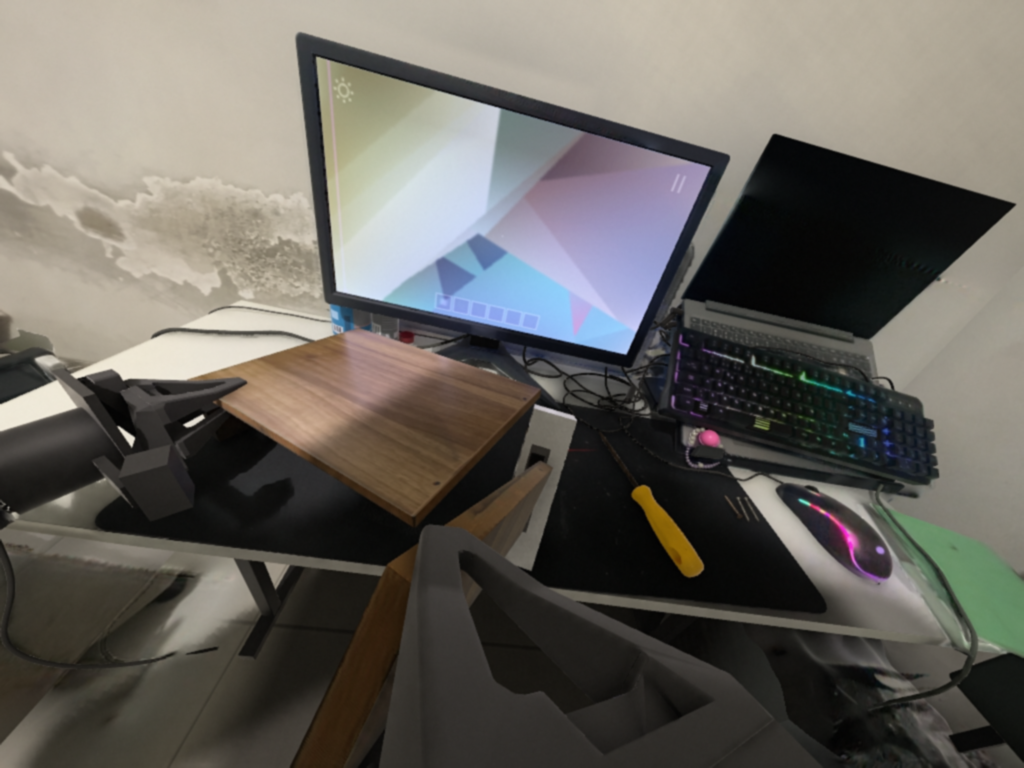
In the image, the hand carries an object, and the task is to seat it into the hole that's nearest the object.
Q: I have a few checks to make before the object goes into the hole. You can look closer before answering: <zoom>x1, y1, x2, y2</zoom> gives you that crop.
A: <zoom>230, 238, 760, 768</zoom>
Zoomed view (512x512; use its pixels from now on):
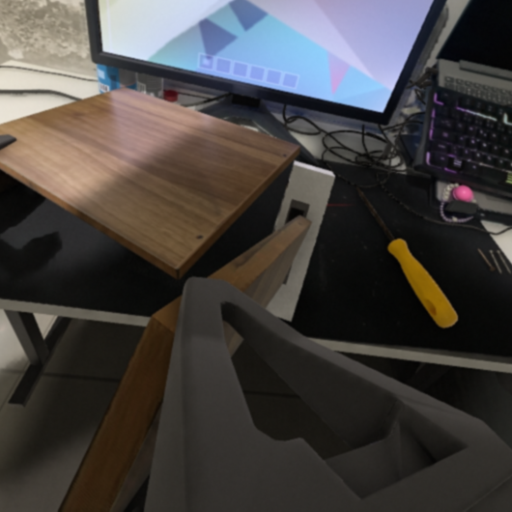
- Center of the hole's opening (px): [288, 242]
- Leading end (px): [290, 250]
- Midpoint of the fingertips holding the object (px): [167, 371]
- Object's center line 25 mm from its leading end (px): [283, 257]
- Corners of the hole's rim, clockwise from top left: [291, 206], [306, 211], [286, 277], [272, 272]
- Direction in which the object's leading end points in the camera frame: [0.27, 0.10, 0.96]
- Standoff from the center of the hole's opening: 15 mm
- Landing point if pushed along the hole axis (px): [290, 244]
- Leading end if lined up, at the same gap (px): [288, 248]
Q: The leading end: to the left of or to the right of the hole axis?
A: Right
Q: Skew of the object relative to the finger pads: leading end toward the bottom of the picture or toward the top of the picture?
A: Down
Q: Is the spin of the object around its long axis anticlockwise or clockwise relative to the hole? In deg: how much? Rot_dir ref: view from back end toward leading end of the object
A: Clockwise, 9.3°
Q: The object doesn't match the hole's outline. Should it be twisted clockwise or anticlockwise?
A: anticlockwise
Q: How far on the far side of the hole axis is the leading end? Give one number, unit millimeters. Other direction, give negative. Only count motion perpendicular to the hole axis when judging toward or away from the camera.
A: 1
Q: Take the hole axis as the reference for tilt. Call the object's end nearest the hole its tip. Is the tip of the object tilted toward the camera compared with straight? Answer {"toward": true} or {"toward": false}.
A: {"toward": false}
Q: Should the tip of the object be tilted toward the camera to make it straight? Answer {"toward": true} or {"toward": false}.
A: {"toward": true}
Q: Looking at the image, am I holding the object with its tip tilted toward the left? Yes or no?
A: No
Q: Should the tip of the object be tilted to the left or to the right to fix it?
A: The tip should be tilted to the left.
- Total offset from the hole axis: 2 mm
